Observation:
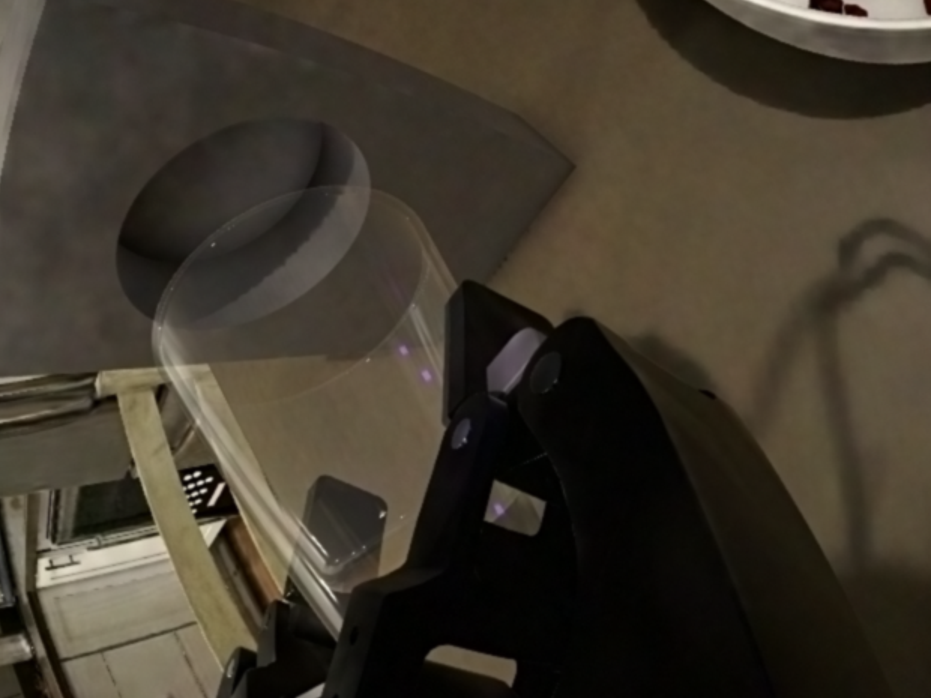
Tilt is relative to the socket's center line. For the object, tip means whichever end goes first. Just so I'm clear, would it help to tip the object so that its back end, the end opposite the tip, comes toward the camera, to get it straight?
No
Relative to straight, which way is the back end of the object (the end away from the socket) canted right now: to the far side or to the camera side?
Camera side
